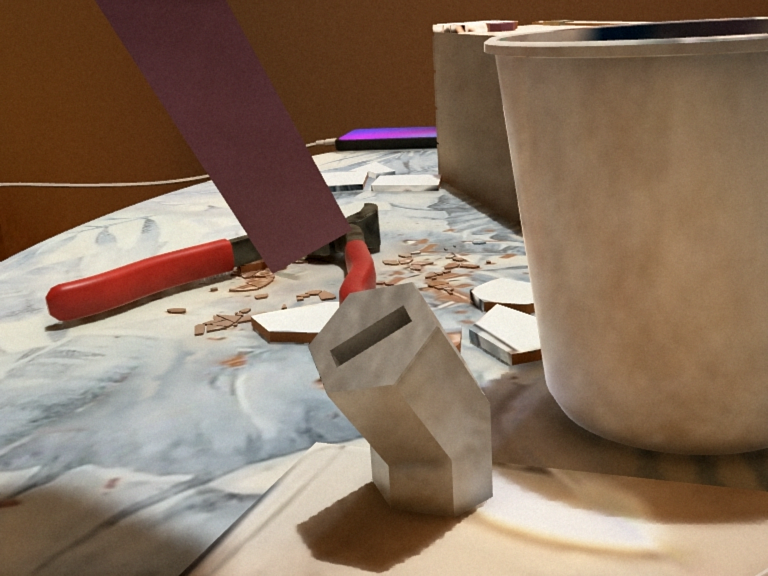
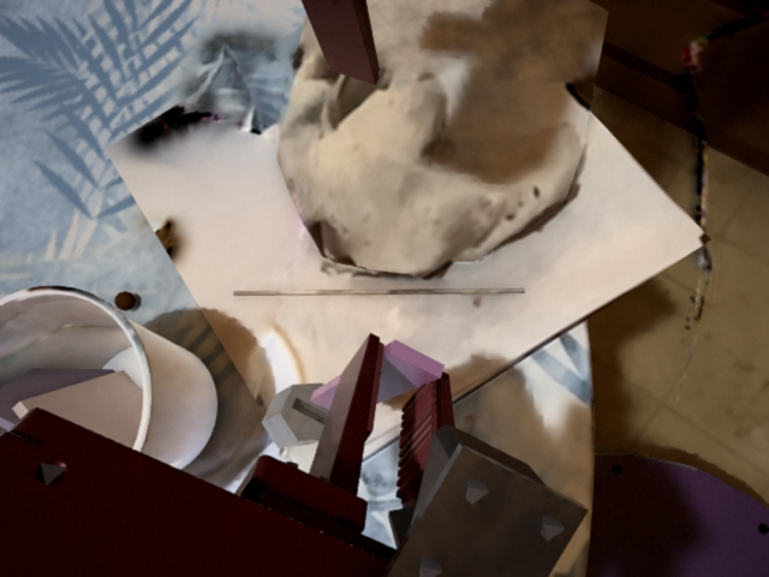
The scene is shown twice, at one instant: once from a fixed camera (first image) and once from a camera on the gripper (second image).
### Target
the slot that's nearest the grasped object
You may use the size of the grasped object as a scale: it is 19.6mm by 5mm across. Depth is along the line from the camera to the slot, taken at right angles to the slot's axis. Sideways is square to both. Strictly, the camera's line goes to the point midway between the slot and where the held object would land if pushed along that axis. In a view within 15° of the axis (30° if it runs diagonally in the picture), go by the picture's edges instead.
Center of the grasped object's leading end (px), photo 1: (309, 246)
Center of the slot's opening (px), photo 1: (370, 336)
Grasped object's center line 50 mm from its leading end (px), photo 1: (193, 52)
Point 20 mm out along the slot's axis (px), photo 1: (331, 284)
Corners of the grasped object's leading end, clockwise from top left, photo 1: (267, 262), (345, 218), (352, 230), (272, 274)
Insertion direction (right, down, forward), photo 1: [0.43, 0.61, 0.66]
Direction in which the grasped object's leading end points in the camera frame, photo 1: [0.38, 0.68, 0.62]
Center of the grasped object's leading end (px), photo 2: (329, 404)
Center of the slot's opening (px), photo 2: (310, 411)
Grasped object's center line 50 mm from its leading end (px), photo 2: (364, 386)
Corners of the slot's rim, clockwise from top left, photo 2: (296, 397), (329, 414), (325, 425), (291, 408)
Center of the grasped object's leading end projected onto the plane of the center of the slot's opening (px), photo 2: (307, 413)
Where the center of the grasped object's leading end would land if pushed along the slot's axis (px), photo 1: (371, 329)
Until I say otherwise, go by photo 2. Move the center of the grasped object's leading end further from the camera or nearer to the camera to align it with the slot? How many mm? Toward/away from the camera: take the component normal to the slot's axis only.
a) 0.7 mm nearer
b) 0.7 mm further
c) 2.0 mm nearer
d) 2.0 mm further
d
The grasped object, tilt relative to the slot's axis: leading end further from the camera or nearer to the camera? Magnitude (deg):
Further, 5°
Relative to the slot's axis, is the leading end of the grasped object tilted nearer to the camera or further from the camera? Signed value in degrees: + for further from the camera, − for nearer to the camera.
5
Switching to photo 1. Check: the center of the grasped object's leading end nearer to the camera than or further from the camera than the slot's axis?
Further
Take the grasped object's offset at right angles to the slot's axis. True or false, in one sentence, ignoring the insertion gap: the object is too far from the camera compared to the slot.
True, it is too far from the camera.
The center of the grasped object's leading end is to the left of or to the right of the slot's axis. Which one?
Right
